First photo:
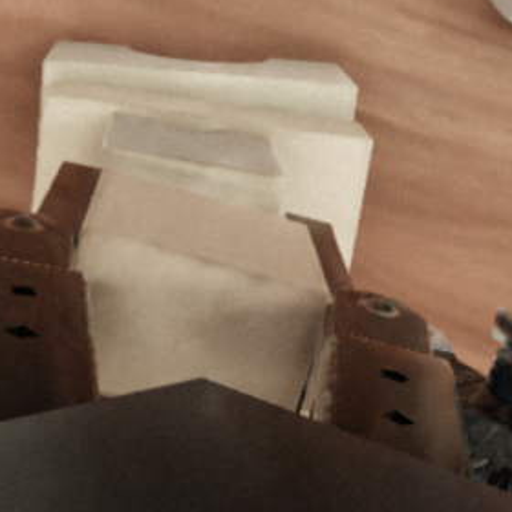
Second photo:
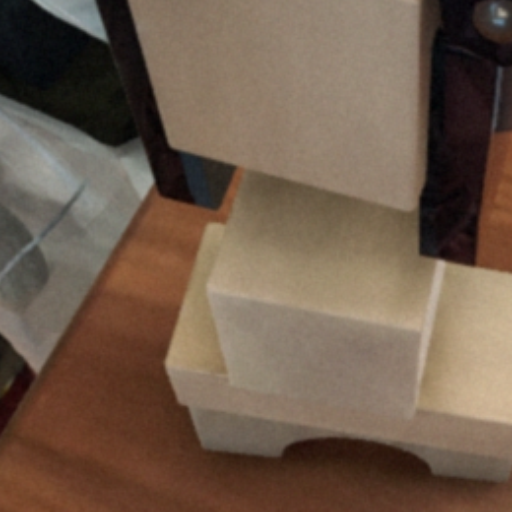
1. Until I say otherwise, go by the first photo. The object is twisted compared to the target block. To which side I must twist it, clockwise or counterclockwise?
Counterclockwise
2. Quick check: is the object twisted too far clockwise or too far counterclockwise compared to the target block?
clockwise
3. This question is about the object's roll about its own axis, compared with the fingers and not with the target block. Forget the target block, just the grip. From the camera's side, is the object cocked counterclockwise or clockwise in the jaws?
clockwise
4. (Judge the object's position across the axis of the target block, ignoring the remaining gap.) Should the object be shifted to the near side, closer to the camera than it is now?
No
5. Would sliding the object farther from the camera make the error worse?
No
